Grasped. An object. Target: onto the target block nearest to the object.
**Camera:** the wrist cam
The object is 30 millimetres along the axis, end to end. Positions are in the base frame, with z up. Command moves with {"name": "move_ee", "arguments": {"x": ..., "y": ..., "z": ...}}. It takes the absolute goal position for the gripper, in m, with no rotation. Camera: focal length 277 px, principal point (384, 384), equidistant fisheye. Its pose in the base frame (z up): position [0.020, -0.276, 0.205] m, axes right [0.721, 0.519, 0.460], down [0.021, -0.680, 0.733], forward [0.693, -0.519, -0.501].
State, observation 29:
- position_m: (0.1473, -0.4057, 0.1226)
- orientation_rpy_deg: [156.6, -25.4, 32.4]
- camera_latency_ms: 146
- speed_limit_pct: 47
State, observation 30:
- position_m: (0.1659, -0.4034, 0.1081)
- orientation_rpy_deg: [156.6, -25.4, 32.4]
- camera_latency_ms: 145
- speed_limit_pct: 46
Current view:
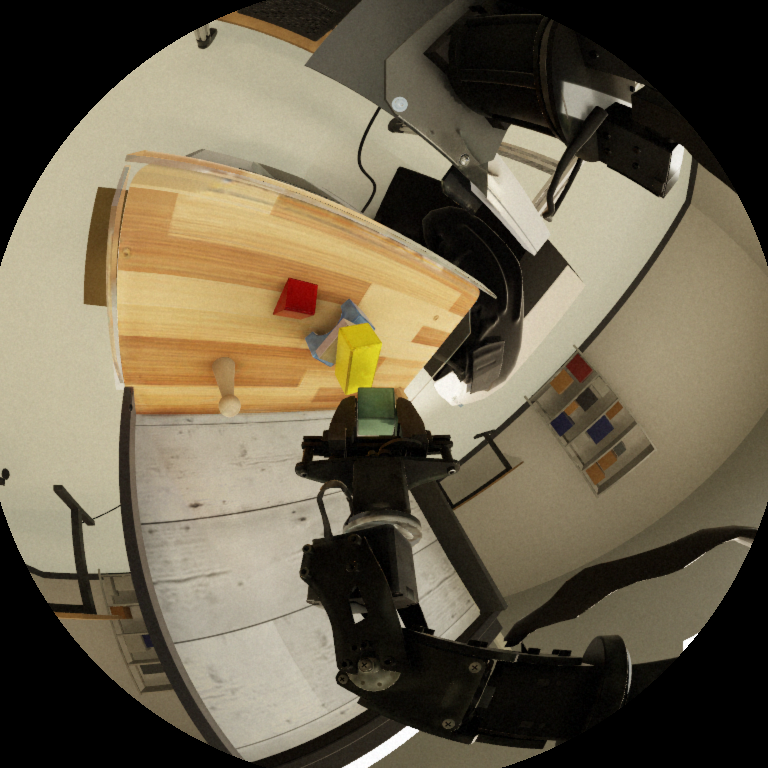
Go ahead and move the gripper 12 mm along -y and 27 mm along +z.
{"name": "move_ee", "arguments": {"x": 0.1659, "y": -0.4154, "z": 0.1351}}
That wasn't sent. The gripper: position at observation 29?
(0.1473, -0.4057, 0.1226)
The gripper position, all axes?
(0.1659, -0.4034, 0.1081)
